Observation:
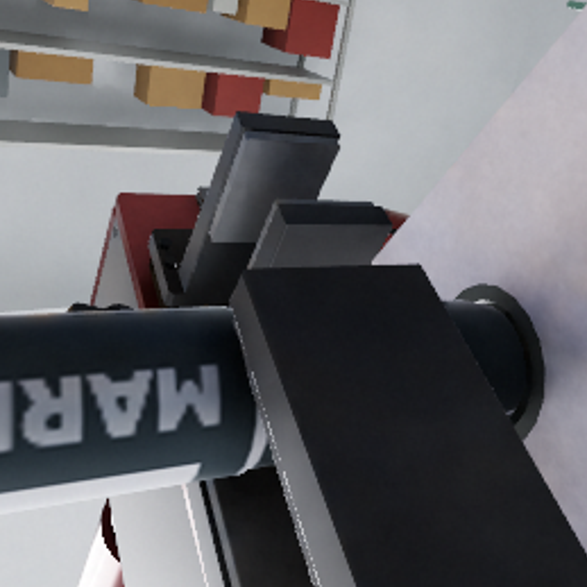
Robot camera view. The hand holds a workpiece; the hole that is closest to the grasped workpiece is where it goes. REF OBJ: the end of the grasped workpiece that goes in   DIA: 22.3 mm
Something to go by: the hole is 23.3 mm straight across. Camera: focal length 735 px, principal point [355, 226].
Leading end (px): [483, 363]
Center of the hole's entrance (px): [485, 365]
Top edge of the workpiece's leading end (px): [475, 302]
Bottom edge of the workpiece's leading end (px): [491, 426]
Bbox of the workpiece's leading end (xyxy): [445, 302, 526, 425]
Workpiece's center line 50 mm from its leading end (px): [210, 391]
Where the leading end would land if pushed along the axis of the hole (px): [492, 362]
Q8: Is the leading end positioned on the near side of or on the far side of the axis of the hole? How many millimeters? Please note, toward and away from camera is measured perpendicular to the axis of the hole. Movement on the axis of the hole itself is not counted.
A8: Near side, 2.0 mm
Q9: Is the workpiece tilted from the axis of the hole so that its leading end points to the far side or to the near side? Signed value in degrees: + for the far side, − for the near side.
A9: 1
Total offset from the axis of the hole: 2.0 mm
